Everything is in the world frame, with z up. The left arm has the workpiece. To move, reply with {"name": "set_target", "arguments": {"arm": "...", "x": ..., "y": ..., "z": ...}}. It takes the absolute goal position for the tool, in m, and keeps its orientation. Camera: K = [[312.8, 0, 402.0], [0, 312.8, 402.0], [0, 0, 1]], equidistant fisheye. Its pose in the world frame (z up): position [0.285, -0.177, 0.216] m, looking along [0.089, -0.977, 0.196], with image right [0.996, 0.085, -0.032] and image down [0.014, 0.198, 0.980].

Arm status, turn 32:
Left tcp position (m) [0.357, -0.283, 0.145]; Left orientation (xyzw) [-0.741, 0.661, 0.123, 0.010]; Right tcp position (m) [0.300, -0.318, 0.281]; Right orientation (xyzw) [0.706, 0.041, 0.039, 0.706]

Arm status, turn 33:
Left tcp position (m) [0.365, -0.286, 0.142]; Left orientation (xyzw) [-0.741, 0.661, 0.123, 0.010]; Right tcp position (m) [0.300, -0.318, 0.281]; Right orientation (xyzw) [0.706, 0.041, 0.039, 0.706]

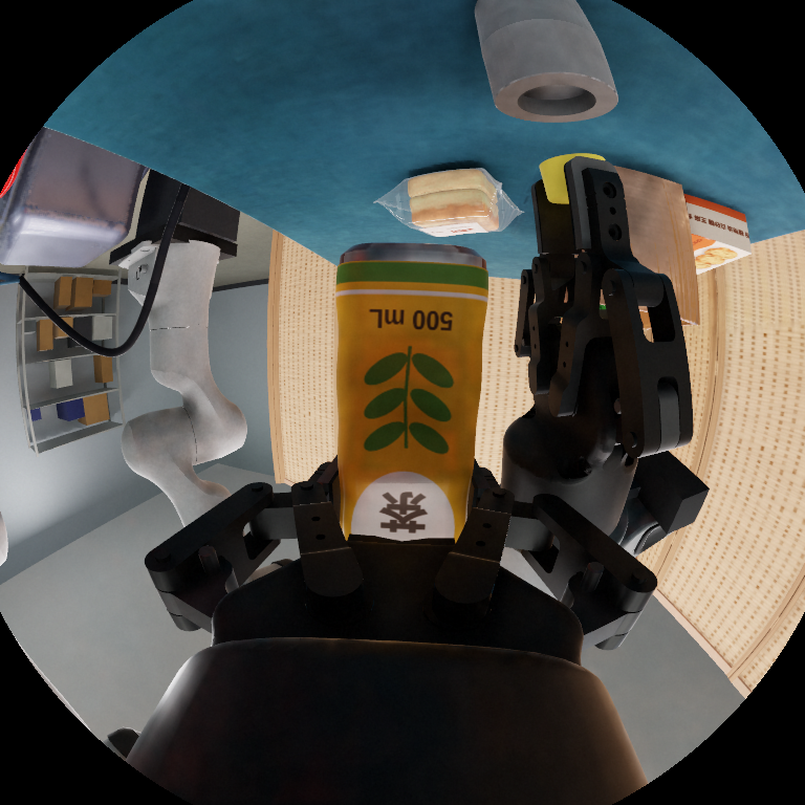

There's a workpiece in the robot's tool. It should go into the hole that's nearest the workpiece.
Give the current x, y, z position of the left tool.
[0.365, -0.286, 0.142]

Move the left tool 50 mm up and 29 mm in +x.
{"name": "set_target", "arguments": {"arm": "left", "x": 0.394, "y": -0.286, "z": 0.192}}

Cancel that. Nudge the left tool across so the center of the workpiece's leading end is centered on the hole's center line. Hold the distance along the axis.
{"name": "set_target", "arguments": {"arm": "left", "x": 0.363, "y": -0.286, "z": 0.142}}
